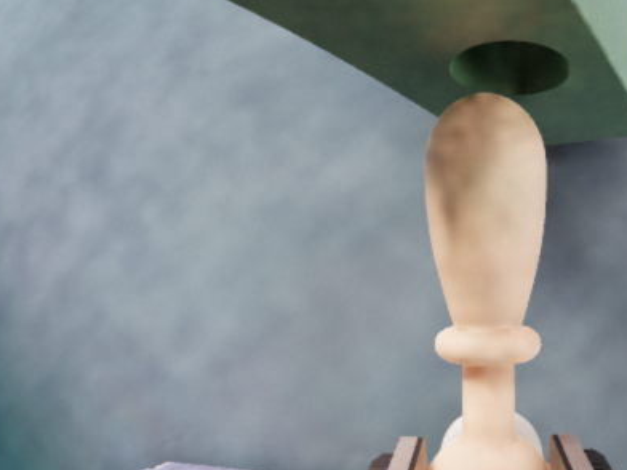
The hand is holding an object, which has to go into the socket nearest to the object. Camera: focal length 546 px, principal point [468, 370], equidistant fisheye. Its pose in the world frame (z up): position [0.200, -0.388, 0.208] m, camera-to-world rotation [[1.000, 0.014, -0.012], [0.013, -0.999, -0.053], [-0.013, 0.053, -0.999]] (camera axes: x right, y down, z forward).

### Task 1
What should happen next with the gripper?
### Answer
Tilt the object's rear end 8 degrees nearer to the camera, pivoting on its leading end. Move the object 7.0 mm to the right and 3.1 mm further from the camera. Then guide it straight in.
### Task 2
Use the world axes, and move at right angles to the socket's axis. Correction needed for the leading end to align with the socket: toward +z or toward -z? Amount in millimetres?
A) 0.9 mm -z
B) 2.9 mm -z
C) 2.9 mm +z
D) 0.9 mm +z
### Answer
B
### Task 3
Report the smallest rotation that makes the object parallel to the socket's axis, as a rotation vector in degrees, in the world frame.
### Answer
[-8, 0, -1]
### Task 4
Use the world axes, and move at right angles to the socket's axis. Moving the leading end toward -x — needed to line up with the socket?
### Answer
no
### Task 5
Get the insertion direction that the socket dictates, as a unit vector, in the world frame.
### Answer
[0.00, 1.00, 0.00]
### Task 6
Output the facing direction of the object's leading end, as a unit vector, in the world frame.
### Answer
[-0.03, 0.99, 0.14]
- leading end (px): [483, 95]
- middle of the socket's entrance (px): [510, 70]
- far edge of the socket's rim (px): [508, 95]
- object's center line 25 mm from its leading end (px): [485, 186]
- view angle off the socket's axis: 61 degrees
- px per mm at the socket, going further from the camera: 1.7
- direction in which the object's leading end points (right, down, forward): [-0.01, -0.98, -0.19]
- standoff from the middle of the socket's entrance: 9.4 mm
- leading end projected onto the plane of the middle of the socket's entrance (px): [484, 65]
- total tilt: 8 degrees
